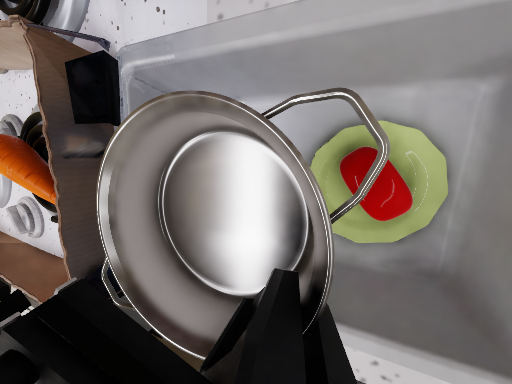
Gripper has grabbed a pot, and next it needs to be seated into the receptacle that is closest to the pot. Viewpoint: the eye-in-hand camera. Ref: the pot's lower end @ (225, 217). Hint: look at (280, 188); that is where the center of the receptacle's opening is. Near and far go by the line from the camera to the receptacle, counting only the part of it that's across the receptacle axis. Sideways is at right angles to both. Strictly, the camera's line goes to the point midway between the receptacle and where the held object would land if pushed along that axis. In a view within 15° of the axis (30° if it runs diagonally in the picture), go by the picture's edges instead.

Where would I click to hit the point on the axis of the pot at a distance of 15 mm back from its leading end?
(206, 227)
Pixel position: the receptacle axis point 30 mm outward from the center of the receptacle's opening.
(264, 198)
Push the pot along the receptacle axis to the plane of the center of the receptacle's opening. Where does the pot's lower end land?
(249, 204)
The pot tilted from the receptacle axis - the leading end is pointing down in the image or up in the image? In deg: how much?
0.1 degrees down
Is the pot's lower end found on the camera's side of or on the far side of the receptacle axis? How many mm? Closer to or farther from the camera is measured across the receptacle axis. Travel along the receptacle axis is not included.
22.8 mm to the far side
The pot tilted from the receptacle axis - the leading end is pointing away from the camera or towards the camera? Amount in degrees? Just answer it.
0.1 degrees away
